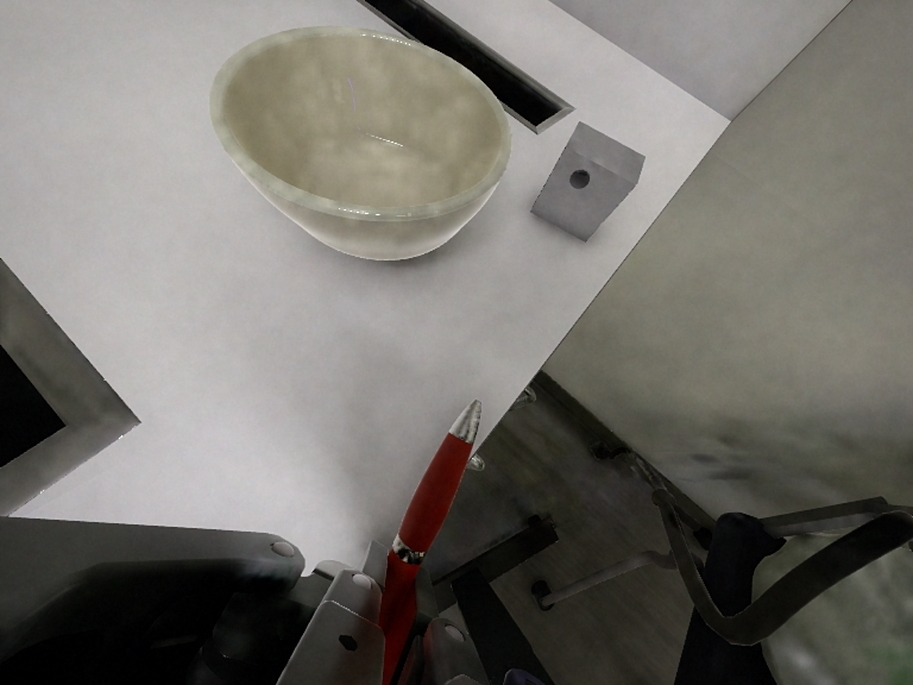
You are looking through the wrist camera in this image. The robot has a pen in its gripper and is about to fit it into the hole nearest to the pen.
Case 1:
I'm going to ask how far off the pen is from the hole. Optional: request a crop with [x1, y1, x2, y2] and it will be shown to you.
[190, 0, 760, 570]
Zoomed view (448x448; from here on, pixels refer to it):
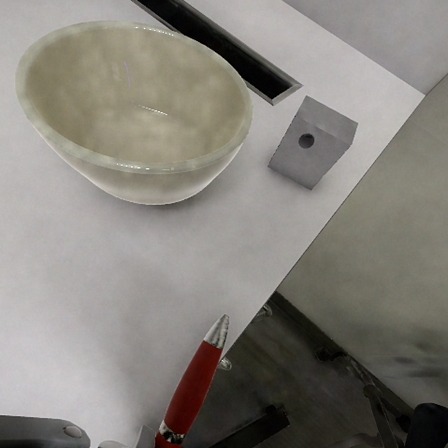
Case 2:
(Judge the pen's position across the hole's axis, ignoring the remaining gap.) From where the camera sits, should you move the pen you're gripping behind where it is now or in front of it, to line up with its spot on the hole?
Behind
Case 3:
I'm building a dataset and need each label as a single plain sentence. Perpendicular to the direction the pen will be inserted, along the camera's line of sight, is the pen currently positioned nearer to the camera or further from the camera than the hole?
It is positioned nearer to the camera.
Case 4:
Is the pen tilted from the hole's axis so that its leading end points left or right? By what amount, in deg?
0 deg
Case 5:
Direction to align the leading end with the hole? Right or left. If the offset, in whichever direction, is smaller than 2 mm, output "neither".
neither
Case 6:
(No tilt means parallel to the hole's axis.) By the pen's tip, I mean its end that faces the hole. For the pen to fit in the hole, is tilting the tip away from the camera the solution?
Yes
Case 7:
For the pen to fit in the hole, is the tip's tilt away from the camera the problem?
No
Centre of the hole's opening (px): (306, 141)
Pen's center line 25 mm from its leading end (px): (203, 365)
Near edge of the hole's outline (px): (309, 133)
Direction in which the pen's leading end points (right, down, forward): [0.44, -0.87, 0.20]
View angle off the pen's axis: 87 deg
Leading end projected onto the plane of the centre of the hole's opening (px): (310, 133)
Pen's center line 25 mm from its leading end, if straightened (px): (202, 366)
